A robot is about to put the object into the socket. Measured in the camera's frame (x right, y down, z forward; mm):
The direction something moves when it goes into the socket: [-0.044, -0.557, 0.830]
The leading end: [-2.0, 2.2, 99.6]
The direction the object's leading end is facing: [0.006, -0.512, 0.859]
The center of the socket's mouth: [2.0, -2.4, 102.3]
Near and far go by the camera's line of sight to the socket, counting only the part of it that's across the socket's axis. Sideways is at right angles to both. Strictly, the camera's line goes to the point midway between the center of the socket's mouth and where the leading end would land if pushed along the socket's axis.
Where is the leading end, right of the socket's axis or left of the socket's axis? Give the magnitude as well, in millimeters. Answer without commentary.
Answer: 4.3 mm left

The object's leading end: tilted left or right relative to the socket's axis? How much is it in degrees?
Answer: 2.6° right

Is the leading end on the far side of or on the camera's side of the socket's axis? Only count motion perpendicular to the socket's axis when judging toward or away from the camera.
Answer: Far side

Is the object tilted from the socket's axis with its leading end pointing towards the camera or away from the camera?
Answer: Away
